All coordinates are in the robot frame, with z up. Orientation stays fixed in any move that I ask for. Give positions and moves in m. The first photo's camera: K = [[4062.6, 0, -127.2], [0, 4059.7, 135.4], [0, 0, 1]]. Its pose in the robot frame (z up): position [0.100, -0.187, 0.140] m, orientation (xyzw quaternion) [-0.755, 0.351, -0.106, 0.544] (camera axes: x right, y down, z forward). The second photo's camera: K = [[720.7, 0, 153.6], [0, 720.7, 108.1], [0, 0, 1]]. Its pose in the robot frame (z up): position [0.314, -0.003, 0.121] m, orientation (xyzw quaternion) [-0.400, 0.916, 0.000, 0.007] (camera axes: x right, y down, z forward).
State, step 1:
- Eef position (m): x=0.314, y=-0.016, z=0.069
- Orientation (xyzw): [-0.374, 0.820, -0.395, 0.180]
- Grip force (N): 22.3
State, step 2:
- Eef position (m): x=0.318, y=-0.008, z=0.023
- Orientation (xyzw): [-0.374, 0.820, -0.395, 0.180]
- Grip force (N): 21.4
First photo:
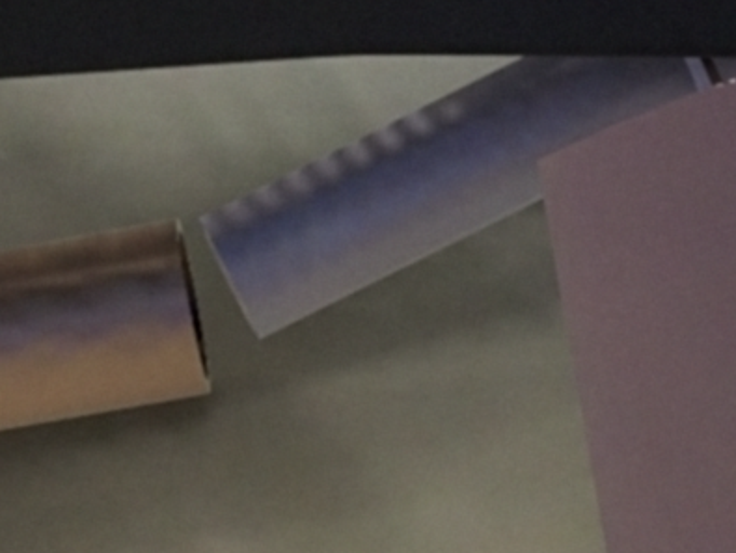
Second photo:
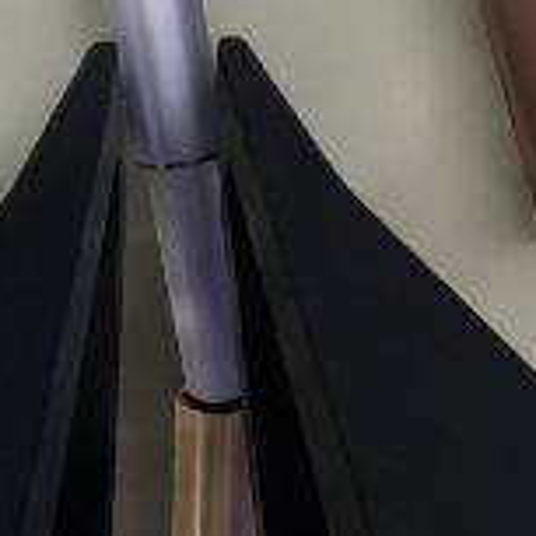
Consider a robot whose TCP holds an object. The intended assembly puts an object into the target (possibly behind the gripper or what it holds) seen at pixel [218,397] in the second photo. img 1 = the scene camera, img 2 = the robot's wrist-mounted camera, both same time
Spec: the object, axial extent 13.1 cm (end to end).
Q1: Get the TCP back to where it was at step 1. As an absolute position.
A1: x=0.314, y=-0.016, z=0.069

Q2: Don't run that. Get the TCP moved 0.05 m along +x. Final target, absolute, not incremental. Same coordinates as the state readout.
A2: x=0.368, y=-0.008, z=0.023
